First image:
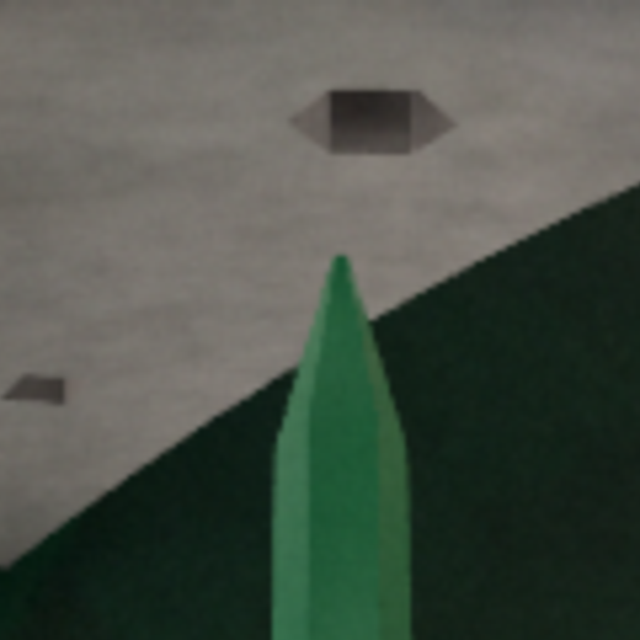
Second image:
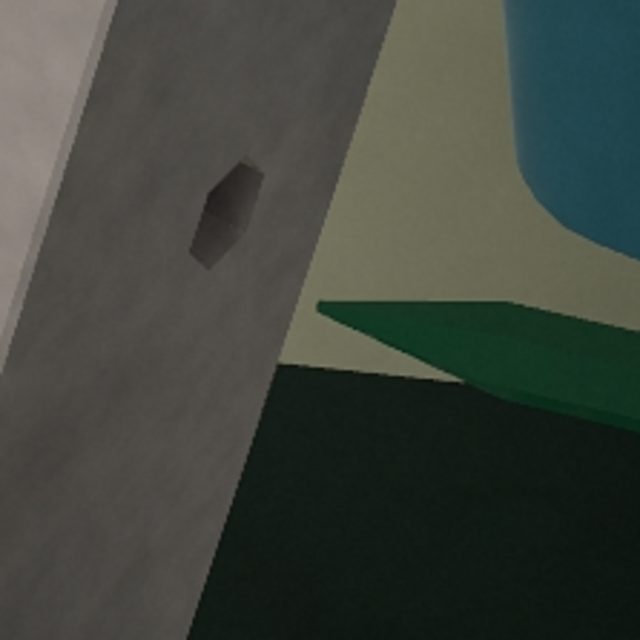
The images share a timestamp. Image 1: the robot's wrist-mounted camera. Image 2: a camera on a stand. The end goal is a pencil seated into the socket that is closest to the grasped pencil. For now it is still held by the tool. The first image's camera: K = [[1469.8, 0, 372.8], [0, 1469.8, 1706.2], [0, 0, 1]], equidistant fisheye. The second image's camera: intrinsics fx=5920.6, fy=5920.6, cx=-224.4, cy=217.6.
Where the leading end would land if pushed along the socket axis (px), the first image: [339, 142]
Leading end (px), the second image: [319, 306]
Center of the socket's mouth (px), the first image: [372, 122]
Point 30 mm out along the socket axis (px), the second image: [570, 384]

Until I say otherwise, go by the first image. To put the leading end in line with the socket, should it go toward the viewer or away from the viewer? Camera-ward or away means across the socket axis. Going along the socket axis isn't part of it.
Toward

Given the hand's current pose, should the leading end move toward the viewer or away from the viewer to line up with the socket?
Toward
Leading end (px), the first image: [340, 259]
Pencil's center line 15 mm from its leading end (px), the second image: [482, 344]
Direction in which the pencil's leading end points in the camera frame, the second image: [-0.72, -0.17, 0.67]

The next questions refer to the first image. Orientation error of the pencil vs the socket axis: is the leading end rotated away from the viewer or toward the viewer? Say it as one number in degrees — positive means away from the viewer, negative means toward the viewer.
+19

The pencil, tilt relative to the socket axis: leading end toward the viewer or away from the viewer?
Away
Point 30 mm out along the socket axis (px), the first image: [379, 528]

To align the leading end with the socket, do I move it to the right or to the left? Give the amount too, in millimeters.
2.0 mm right
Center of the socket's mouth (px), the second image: [227, 213]
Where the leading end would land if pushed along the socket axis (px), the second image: [212, 253]
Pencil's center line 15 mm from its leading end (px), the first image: [341, 423]

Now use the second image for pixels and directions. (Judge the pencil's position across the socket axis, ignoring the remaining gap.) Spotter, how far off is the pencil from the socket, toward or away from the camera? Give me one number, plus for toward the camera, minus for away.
-0.9 mm

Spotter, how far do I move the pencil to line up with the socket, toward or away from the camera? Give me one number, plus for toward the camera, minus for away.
+0.9 mm
